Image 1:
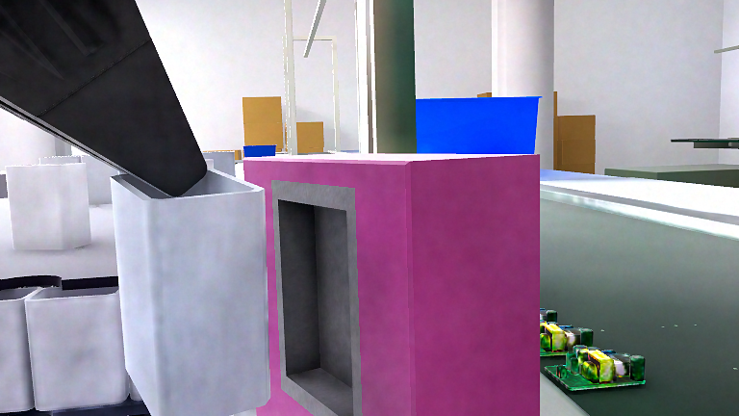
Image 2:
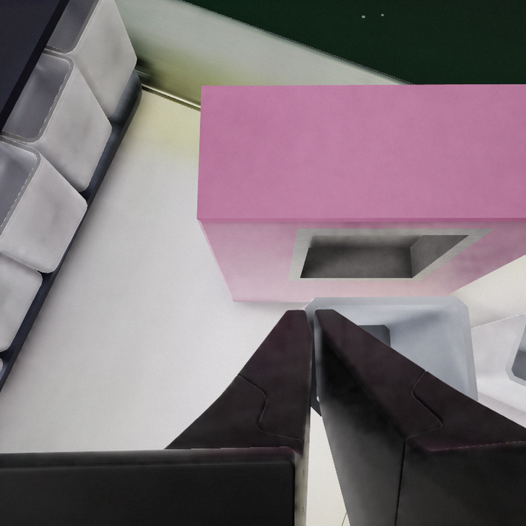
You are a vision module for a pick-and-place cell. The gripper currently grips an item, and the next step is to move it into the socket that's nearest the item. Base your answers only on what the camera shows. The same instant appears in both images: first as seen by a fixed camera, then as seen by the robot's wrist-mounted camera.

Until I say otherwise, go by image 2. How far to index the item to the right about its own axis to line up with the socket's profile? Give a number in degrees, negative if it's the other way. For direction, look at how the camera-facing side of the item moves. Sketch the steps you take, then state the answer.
Across its leading end, its midline runs from [291, 311] to [419, 309]
Matched to the socket, that would run from [290, 311] to [422, 309]
So it's rolled about 6° to the right
Answer: -6

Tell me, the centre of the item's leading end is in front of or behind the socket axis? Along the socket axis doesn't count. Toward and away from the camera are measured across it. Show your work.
Image 2: leading end at [356, 310], socket at [370, 260]
Image 1: leading end at [240, 277], socket at [312, 303]
Let g be the gap along the axis, d the offset away from image 2's camera, and s the offset to the right in image 2
s ≈ -4.3 mm
In image 2 it looks 13.0 mm out along the axis: 0.97 g + 0.24 d = 13.0
In image 1 it looks -9.1 mm across the axis (down is positive): 1.0 d + 0.09 s = -9.1
Solving: g = 15.6 mm, d = -8.7 mm
Answer: In front

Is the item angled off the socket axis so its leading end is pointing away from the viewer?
No

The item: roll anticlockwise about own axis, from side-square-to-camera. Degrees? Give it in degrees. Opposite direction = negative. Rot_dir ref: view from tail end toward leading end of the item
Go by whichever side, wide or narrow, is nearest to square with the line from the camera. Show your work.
Across its leading end, its midline runs from [291, 311] to [419, 309]
Square to the camera, that would run from [291, 313] to [424, 307]
So it's rolled about 16° clockwise
Answer: -16

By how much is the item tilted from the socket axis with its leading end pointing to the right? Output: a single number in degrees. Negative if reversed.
-1
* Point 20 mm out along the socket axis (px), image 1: [232, 317]
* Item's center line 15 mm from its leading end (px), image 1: [177, 288]
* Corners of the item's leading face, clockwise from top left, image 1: [212, 168], [267, 189], [273, 400], [220, 344]
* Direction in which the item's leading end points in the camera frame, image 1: [0.84, -0.11, 0.53]
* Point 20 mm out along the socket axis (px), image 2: [374, 330]
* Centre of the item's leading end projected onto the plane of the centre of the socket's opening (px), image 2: [354, 253]
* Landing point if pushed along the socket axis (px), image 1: [300, 268]
